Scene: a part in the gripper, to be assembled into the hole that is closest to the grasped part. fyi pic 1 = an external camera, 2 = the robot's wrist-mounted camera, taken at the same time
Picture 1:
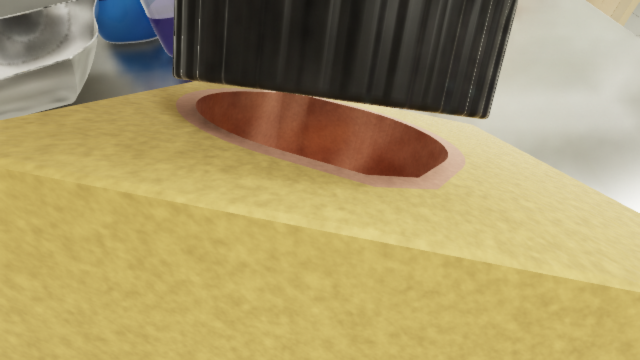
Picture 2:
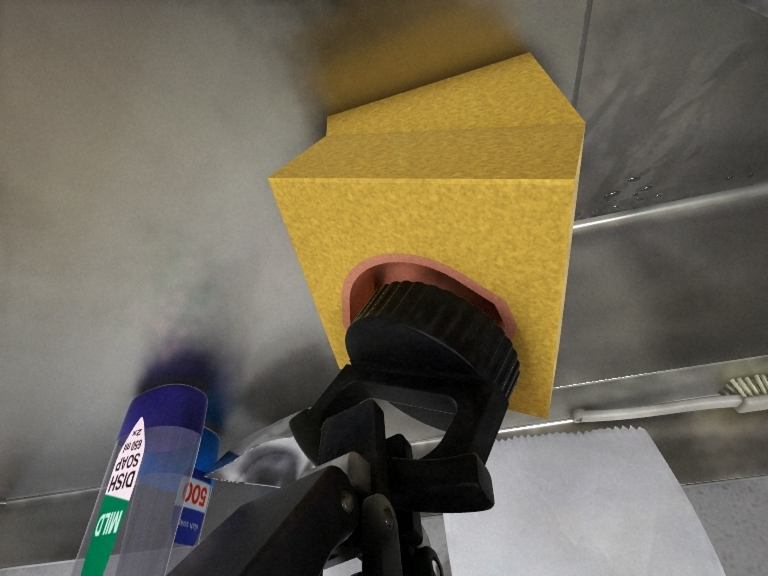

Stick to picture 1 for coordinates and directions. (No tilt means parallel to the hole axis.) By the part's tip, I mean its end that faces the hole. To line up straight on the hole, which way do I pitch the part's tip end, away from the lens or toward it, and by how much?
Away from the lens, 8°
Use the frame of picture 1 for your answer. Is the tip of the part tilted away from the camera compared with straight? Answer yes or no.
no
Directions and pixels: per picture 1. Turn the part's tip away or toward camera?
away
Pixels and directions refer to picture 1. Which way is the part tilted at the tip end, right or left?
Right
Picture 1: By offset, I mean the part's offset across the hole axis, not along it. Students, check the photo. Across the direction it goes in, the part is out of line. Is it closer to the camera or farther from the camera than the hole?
Closer
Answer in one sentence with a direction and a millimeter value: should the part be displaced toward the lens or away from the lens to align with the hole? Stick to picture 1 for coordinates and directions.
It should be displaced 11.8 mm away from the lens.
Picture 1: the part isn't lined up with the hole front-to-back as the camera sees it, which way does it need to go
back, away from the camera
